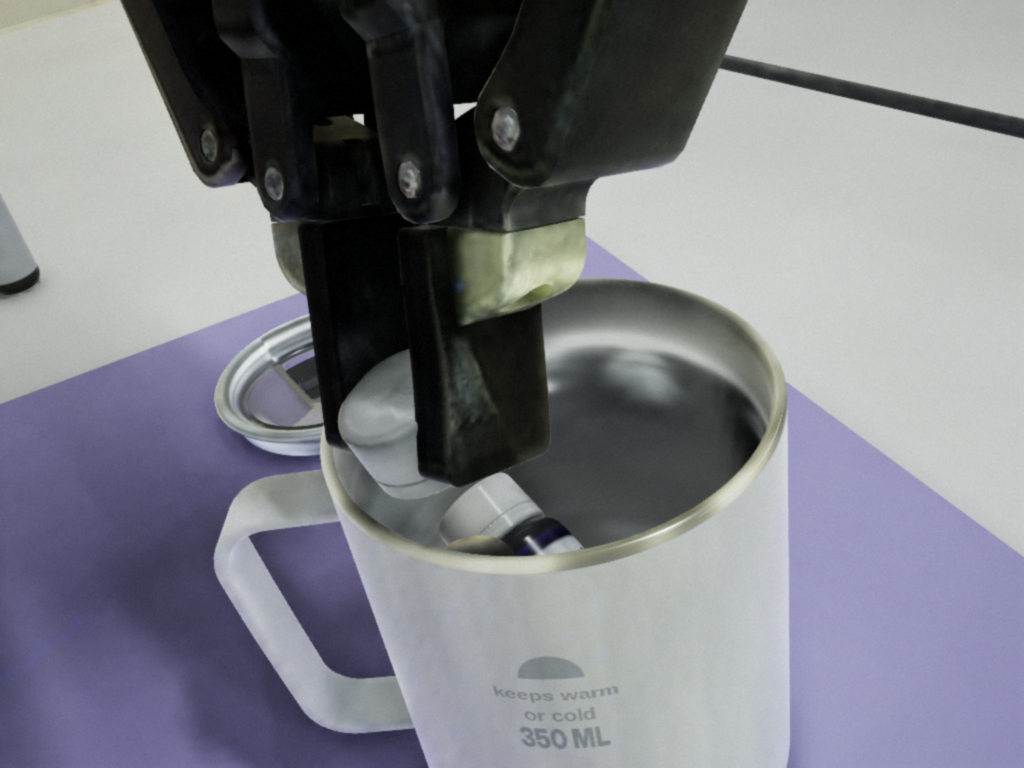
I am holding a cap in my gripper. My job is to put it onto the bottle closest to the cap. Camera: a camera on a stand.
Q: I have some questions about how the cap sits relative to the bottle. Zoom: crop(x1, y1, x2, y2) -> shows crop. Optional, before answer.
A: crop(260, 290, 640, 670)
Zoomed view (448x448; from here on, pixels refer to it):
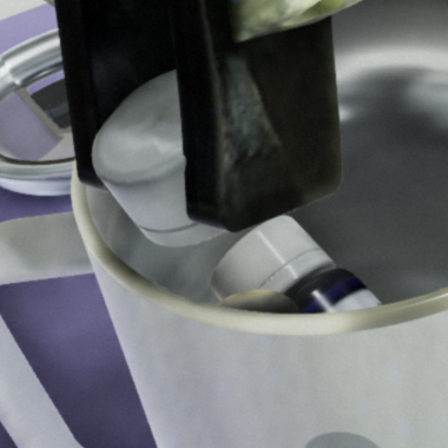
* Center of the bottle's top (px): (249, 327)
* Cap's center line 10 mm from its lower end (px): (170, 138)
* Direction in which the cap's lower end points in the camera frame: [0.44, 0.68, 0.58]
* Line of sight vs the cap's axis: 54°
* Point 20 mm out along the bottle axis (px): (222, 227)
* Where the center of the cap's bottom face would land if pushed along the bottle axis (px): (243, 322)
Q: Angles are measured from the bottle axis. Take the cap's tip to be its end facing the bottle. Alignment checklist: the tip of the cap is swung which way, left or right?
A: right
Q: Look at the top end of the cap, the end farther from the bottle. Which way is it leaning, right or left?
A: Left
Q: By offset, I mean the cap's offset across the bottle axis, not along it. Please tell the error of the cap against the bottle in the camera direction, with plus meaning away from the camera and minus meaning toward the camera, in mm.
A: +1.4 mm
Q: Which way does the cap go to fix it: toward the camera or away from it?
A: Toward the camera, 1.4 mm.
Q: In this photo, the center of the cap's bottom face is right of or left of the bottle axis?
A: Left
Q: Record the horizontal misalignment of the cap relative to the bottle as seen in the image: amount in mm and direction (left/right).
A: 0.7 mm left
